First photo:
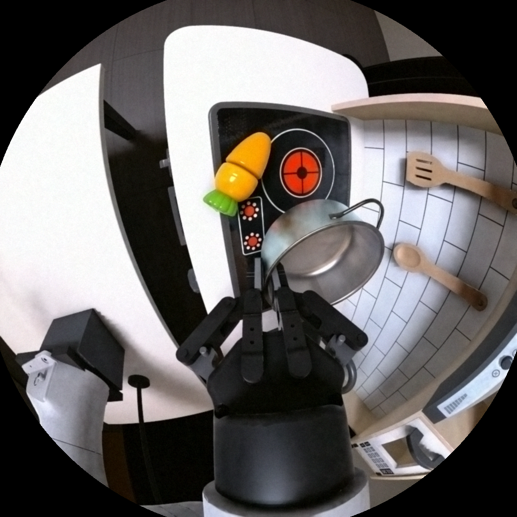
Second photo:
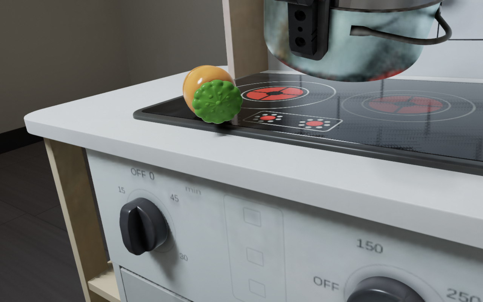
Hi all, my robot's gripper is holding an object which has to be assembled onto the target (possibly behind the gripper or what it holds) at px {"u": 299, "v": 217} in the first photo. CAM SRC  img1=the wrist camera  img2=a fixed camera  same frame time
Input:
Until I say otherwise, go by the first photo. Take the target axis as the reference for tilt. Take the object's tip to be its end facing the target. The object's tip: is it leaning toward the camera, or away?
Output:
away

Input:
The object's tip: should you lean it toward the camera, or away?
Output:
toward

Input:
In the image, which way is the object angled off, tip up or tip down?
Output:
Tip up

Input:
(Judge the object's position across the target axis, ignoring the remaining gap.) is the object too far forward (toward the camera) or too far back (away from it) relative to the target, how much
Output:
too far forward, 6.1 mm

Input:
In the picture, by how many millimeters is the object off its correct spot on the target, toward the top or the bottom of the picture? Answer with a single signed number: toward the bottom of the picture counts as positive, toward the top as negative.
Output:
+19.3 mm
